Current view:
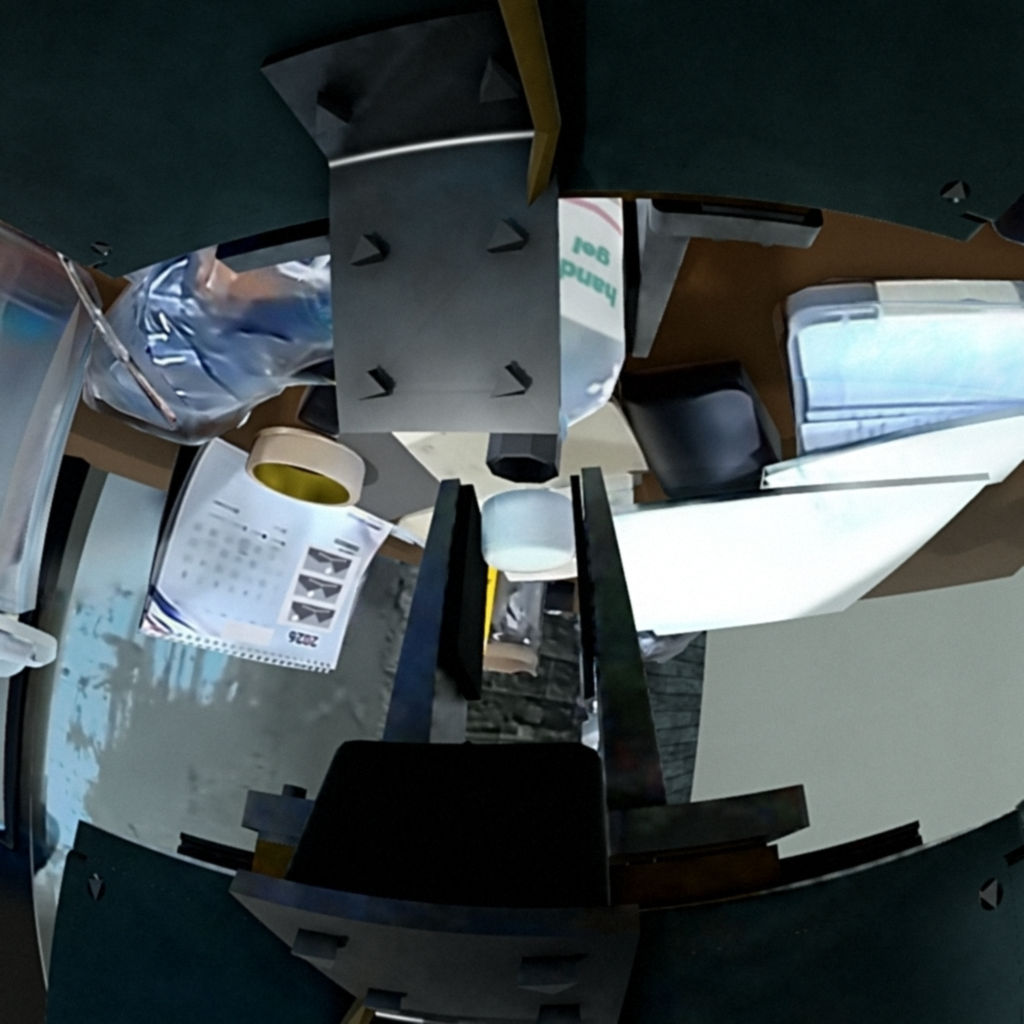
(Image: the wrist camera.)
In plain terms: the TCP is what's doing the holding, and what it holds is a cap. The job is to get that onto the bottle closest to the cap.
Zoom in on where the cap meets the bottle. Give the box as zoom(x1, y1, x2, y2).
zoom(450, 400, 610, 560)
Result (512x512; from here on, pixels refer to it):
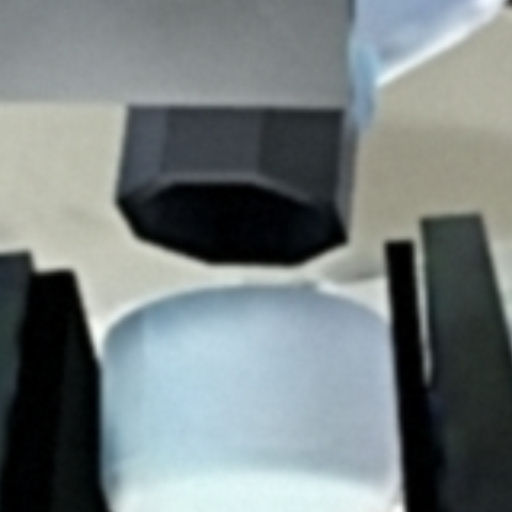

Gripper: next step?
Tilt the cap's tail end 7° to the left and 5° away from the viewer, pivoting on its leading end. Move the cap 2.1 mm to the left and 7.0 mm toward the viewer. Then slide it straight on.
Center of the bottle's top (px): (232, 223)
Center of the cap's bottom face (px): (247, 349)
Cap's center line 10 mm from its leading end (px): (251, 477)
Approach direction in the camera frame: [0.11, -0.94, 0.33]
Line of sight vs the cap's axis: 66°
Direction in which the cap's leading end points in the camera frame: [-0.01, -0.92, 0.40]
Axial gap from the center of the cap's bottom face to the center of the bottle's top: 6.9 mm
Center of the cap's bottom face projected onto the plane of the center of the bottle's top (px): (256, 264)
